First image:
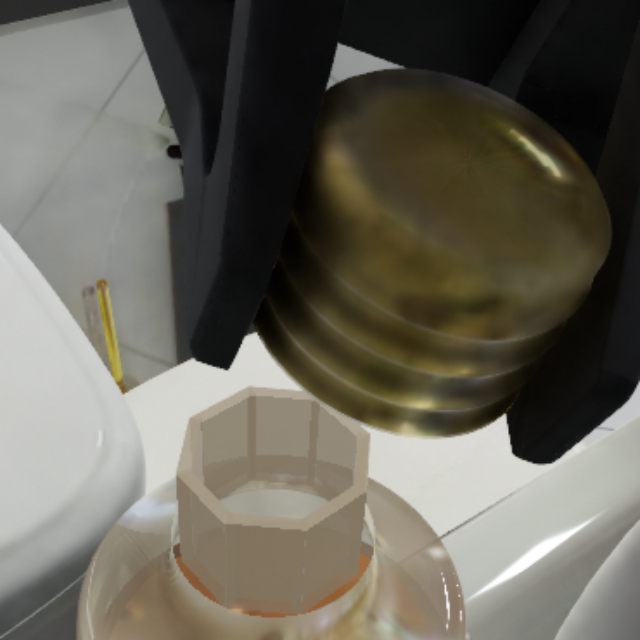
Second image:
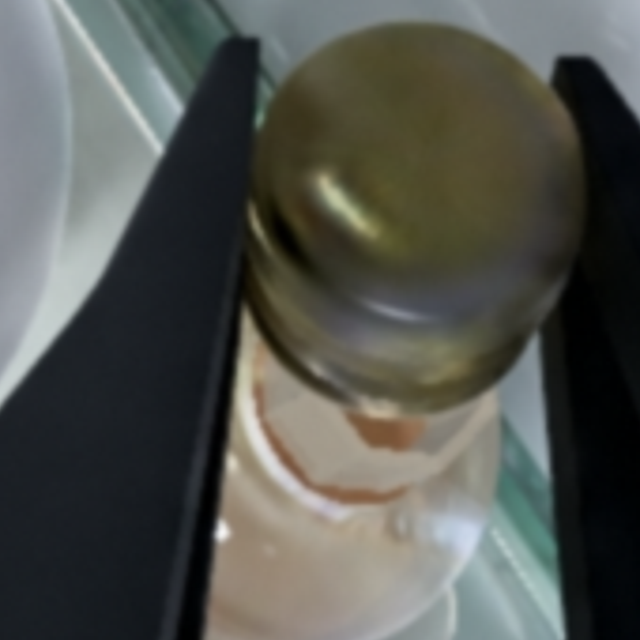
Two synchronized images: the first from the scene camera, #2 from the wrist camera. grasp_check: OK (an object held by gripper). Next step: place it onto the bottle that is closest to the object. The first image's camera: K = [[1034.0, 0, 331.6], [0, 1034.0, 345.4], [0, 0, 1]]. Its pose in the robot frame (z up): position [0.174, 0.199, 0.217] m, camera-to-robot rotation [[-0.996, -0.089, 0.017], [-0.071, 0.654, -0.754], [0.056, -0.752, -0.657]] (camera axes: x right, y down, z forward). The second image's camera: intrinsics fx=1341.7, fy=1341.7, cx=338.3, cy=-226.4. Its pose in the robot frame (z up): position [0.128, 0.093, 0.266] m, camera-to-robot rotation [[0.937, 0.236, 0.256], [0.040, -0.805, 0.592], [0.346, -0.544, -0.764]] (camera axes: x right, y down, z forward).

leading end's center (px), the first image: (390, 317)
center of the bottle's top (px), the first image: (276, 453)
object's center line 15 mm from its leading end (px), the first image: (457, 191)
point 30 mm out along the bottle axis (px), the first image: (283, 213)
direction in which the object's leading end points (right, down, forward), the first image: [-0.31, 0.64, 0.71]
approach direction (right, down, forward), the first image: [-0.06, 0.75, 0.66]
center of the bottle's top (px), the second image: (403, 356)
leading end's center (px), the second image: (392, 253)
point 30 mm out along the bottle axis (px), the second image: (545, 276)
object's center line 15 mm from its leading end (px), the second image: (416, 176)
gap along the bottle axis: 21.8 mm
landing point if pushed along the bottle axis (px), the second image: (307, 314)
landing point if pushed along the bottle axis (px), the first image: (371, 480)
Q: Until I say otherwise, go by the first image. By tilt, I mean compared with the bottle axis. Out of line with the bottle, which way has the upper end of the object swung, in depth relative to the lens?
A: Toward the lens
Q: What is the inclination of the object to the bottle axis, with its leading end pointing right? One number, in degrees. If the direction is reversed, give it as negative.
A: -15
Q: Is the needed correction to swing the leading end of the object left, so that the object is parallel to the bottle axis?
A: no
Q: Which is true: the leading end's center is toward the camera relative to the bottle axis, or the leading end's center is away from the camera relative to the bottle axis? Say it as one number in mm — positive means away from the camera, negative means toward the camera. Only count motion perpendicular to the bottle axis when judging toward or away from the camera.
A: -2.8
